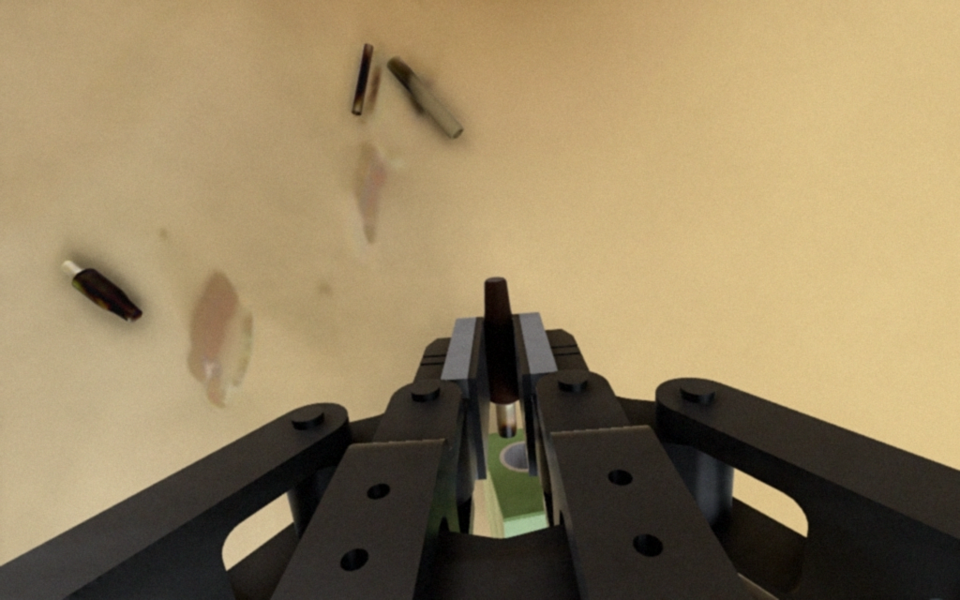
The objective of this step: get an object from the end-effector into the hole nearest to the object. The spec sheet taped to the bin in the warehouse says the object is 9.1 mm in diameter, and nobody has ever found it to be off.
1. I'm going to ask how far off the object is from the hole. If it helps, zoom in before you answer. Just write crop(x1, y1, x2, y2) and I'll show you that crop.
crop(400, 310, 590, 500)
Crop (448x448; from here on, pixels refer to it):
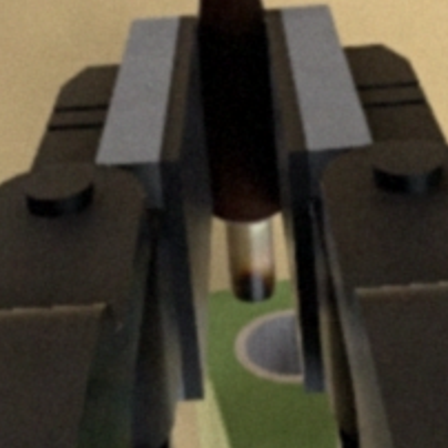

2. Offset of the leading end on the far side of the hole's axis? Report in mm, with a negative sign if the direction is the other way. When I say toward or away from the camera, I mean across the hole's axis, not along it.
1.8

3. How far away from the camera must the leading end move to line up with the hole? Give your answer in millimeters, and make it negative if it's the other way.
-1.8

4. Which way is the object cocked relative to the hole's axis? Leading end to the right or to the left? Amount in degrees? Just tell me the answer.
0.1° left

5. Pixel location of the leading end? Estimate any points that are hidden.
(253, 290)

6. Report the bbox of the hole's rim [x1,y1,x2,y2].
[245, 315, 343, 375]

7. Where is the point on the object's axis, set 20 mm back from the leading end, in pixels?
(240, 131)

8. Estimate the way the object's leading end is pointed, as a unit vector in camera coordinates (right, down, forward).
[0.09, 0.95, 0.30]

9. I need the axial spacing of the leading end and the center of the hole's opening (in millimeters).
6.2

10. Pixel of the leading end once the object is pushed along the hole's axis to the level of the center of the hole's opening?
(257, 336)

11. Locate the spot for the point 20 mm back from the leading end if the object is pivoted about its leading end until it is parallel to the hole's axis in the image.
(240, 131)

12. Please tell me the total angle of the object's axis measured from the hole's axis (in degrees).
0.2
